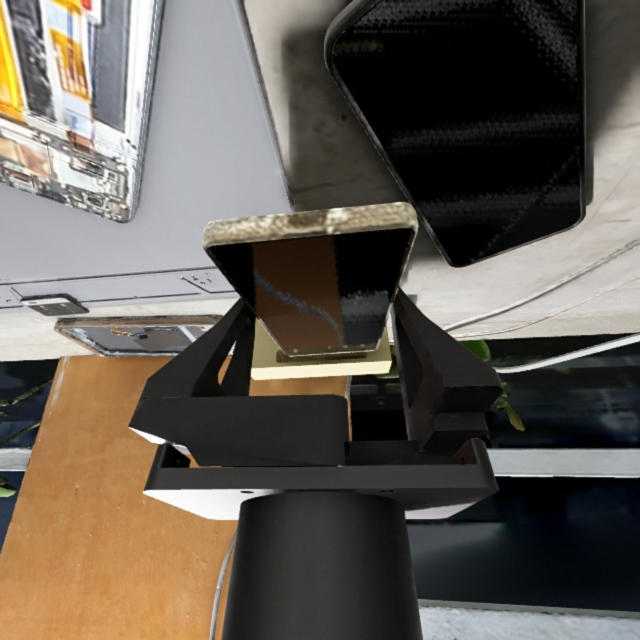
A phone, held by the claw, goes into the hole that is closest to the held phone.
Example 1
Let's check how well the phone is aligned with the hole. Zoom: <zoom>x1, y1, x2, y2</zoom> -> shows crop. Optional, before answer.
<zoom>130, 0, 520, 390</zoom>
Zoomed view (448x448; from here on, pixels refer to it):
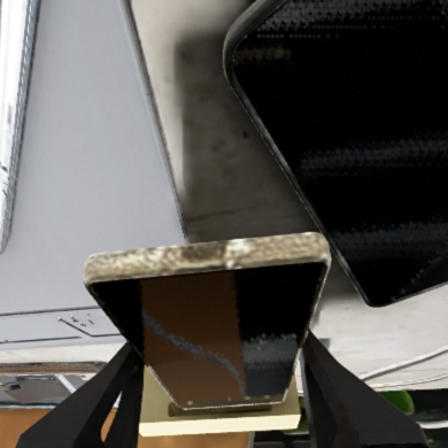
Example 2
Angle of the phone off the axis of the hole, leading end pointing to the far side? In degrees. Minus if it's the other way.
8
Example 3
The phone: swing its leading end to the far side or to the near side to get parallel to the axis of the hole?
Near side
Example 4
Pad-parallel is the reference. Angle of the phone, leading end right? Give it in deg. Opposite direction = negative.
2
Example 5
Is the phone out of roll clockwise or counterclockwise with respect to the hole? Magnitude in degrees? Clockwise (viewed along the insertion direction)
Counterclockwise, 1 degree
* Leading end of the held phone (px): [231, 399]
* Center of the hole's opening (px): [219, 406]
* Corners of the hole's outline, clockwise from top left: [168, 401], [271, 395], [273, 411], [167, 417]
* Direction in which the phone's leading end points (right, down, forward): [0.08, 0.34, 0.94]
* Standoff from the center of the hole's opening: 8.1 mm
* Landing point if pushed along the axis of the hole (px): [231, 404]
